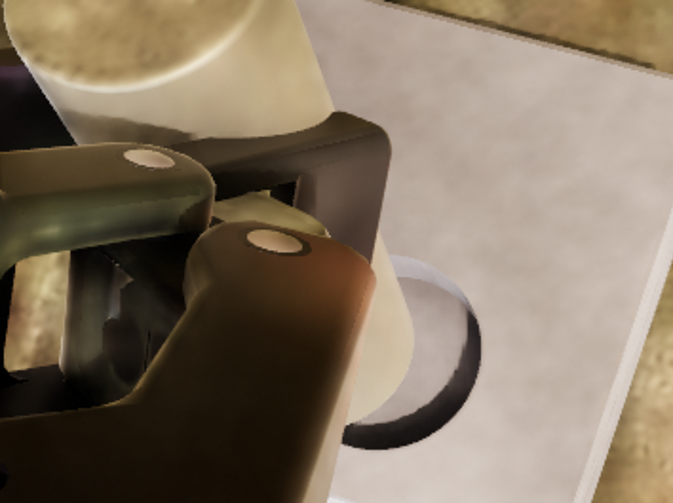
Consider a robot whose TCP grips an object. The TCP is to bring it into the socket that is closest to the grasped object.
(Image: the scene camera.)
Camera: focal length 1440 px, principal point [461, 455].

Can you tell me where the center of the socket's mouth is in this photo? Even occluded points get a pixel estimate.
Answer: [380, 351]
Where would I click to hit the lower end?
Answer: [322, 348]
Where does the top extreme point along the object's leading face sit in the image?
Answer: [328, 266]
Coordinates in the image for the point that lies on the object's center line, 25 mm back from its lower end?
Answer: [277, 258]
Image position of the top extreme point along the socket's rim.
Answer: [381, 253]
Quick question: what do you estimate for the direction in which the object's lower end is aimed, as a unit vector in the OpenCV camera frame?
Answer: [0.15, 0.40, 0.90]
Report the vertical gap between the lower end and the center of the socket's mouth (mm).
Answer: 4
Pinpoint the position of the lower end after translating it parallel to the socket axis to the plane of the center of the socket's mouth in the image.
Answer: [328, 356]
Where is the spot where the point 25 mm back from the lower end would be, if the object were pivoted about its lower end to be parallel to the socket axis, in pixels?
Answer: [278, 294]
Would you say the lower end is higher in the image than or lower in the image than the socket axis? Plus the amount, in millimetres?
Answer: 1 mm lower
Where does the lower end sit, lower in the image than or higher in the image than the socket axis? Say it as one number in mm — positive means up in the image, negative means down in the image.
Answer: -1
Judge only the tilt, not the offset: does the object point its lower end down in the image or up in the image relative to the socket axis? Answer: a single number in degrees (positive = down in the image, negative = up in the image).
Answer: 12
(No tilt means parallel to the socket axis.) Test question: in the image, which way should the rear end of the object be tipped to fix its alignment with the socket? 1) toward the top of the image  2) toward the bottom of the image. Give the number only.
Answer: 2
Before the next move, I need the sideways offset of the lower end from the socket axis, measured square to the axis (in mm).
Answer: 8
